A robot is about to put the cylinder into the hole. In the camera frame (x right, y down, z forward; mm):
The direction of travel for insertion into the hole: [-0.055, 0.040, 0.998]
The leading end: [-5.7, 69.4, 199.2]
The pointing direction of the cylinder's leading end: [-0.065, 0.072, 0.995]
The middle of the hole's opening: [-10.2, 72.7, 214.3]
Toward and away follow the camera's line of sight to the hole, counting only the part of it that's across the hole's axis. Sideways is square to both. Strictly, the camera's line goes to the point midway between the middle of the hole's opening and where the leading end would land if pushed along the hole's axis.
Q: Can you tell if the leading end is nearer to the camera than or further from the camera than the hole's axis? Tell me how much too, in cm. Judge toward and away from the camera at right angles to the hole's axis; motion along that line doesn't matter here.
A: nearer, 0.26 cm
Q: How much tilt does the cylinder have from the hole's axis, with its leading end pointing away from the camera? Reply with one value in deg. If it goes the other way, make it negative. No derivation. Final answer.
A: 2
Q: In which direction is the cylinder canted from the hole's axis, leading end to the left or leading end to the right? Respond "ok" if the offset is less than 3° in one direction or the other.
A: ok
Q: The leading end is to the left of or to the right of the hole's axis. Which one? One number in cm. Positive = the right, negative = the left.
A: 0.38
